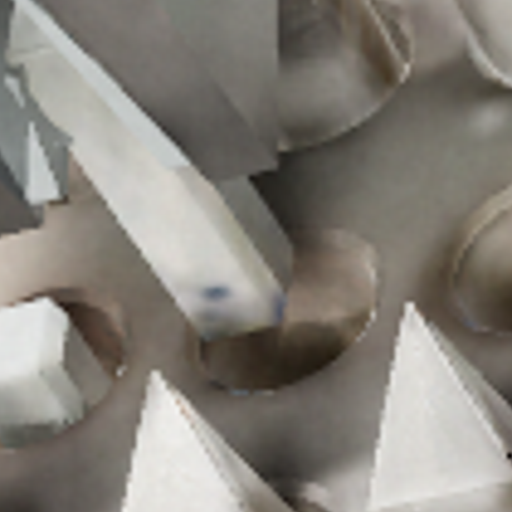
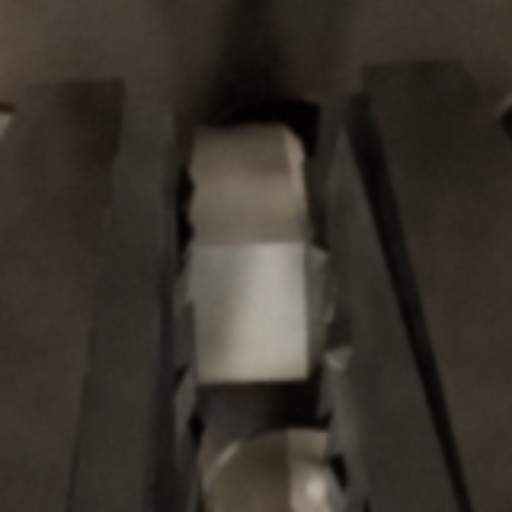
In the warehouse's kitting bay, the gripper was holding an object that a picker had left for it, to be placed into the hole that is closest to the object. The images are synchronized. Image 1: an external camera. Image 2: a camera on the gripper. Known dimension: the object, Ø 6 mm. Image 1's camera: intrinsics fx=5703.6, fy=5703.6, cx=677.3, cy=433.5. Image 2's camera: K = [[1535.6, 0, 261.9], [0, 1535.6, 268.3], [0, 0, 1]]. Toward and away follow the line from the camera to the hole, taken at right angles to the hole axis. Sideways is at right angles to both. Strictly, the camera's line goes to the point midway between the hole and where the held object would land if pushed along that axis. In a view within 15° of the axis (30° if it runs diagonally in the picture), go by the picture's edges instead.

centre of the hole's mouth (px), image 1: (283, 310)
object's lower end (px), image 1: (253, 293)
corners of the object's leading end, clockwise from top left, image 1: (213, 266), (302, 246), (294, 321), (204, 341)
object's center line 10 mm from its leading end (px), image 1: (183, 190)
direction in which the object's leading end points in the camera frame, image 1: [0.37, 0.60, 0.71]
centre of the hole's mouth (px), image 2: (285, 200)
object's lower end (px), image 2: (249, 174)
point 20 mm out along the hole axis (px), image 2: (301, 279)
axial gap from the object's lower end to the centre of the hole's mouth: 0.3 mm
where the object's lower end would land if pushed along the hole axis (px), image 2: (249, 173)
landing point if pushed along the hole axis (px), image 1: (256, 297)

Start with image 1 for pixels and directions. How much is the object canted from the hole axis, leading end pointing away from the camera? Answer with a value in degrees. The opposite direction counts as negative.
+2

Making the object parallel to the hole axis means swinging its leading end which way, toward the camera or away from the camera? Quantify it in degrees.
2° toward

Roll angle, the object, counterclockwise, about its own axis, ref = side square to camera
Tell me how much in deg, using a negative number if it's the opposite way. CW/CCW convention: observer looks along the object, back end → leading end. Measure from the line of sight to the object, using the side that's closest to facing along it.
-30

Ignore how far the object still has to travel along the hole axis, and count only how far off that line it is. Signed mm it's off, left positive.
1.0 mm

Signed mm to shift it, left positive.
-1.0 mm

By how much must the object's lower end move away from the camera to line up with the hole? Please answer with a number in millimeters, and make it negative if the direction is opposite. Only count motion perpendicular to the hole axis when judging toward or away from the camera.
-2.5

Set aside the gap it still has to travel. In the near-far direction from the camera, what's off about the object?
It's too far from the camera.

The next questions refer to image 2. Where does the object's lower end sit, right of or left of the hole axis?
left

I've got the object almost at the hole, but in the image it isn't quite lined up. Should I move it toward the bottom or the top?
bottom
